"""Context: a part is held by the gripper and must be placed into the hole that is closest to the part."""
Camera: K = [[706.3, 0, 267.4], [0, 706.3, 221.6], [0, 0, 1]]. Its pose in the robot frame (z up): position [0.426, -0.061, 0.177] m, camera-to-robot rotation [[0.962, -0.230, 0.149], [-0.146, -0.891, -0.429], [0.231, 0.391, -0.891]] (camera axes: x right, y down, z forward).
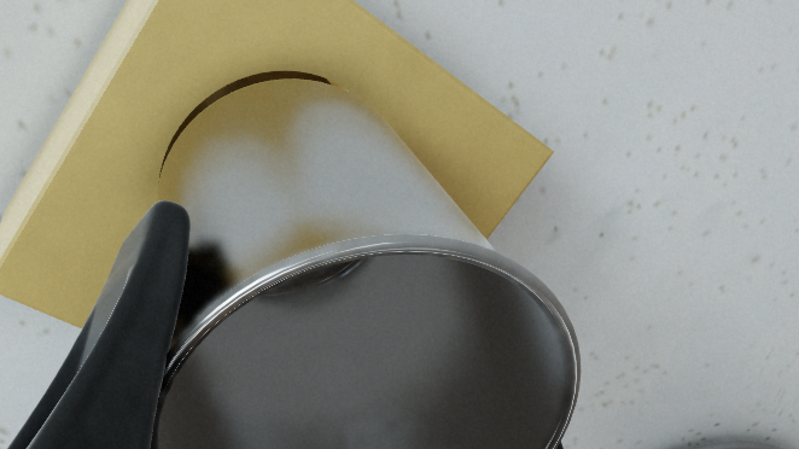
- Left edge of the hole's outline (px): (158, 200)
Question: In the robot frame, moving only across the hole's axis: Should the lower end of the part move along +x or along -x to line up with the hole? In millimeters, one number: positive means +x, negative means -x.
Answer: 1
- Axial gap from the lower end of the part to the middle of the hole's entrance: 12 mm
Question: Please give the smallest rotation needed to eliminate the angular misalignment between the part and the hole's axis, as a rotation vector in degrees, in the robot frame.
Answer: [-5, 6, 0]
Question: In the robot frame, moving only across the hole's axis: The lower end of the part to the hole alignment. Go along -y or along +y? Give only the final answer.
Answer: -y
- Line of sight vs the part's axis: 29°
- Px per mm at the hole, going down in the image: 3.5
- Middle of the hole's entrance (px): (278, 190)
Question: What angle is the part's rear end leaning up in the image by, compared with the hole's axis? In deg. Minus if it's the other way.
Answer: -6
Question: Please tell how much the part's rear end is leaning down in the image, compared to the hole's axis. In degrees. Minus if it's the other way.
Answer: 6
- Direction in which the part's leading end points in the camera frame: [-0.15, -0.49, 0.86]
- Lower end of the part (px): (281, 194)
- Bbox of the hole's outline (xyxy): [158, 70, 389, 294]
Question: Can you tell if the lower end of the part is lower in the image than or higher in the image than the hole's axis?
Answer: Higher
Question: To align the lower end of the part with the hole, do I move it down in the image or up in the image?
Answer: Down
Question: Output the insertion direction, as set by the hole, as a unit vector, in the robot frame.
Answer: [0.00, 0.00, -1.00]
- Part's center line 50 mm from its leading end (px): (325, 314)
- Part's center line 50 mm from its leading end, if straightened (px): (347, 288)
